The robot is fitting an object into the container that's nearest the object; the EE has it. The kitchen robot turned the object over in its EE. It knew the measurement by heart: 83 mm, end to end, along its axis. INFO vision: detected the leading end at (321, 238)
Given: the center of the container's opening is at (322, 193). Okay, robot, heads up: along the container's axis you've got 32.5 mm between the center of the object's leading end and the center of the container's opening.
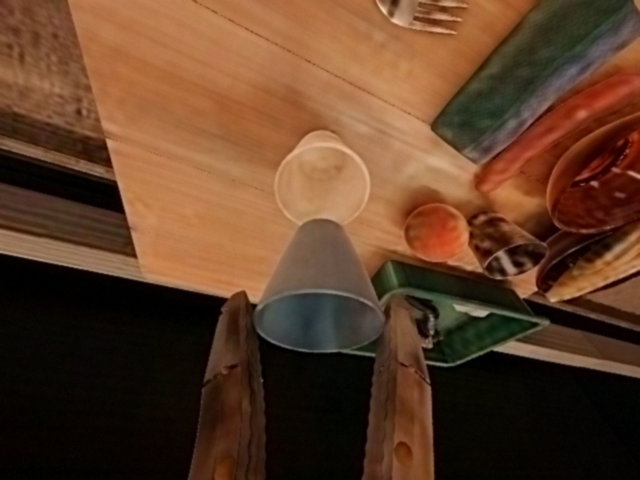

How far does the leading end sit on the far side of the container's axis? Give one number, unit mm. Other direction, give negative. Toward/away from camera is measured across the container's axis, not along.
28.1
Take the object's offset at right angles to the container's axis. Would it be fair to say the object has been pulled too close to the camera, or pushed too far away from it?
pushed
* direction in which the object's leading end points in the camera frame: [0.02, -0.68, 0.74]
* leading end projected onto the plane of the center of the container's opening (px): (320, 217)
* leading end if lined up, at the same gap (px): (322, 213)
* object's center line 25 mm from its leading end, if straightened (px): (321, 259)
